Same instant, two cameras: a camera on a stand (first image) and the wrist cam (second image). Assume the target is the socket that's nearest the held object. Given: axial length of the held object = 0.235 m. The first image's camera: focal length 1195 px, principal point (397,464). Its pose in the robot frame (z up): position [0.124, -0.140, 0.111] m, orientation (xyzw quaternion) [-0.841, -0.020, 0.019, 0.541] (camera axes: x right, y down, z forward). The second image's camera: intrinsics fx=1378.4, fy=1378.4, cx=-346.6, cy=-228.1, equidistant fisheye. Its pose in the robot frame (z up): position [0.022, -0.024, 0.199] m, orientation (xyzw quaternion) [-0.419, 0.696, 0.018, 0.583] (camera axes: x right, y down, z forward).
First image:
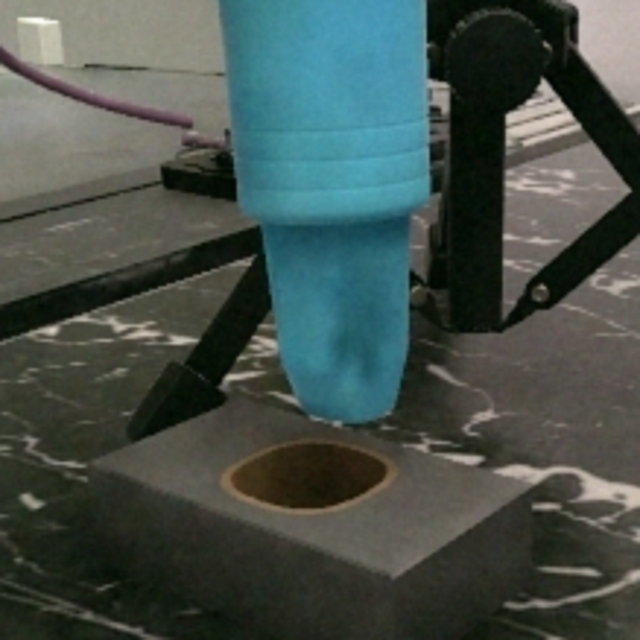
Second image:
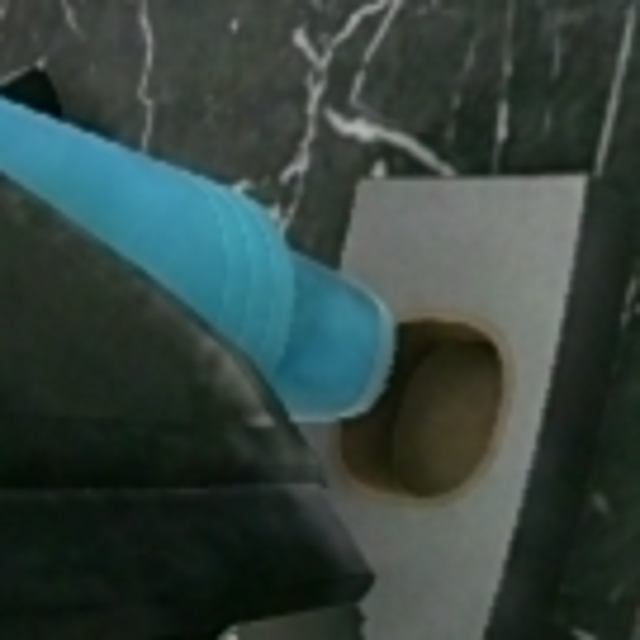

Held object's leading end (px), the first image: (348,409)
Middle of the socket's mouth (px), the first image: (309,474)
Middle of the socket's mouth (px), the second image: (419,407)
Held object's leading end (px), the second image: (353,357)
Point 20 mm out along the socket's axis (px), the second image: (348,383)
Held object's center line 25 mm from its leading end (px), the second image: (247,329)
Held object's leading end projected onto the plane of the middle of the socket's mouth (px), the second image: (394,372)
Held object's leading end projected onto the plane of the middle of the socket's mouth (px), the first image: (349,469)
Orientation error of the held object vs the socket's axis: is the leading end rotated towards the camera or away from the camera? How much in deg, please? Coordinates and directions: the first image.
Towards, 3°
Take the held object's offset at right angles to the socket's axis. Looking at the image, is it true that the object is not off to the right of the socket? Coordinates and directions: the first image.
No
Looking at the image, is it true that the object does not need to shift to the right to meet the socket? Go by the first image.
Yes
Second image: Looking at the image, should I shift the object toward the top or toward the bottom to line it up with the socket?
Shift it toward the bottom of the image.
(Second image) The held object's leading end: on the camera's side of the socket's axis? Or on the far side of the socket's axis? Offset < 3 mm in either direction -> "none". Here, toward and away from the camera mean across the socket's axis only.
Far side
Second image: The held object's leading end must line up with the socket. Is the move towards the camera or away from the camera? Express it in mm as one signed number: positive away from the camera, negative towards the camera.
-6.5
